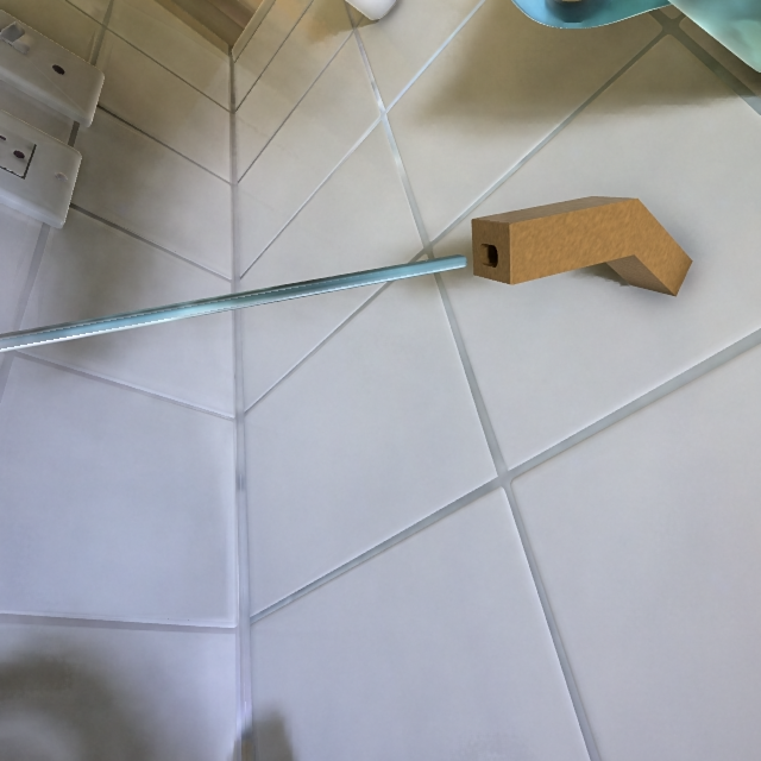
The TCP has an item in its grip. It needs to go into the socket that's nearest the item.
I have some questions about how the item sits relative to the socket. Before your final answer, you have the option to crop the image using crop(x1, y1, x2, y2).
crop(350, 200, 530, 380)
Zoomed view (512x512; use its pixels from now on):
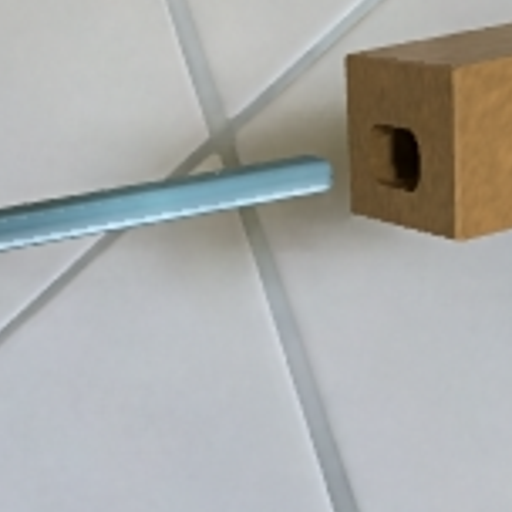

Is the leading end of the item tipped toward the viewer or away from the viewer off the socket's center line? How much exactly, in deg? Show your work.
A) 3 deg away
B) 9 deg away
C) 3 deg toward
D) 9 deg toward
If it were straight, the item would be seen about 58° from end-on
It's seen about 61° from end-on
Its back end leans 61 - 58 = 3° away from the viewer, so its leading end points toward the viewer
=> C
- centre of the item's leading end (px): (317, 172)
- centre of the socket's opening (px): (394, 157)
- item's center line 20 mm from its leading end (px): (88, 213)
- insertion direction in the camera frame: [0.89, -0.26, 0.37]
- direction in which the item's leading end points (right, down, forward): [0.92, -0.22, 0.33]
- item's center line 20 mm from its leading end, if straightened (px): (95, 221)
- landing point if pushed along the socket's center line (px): (394, 156)
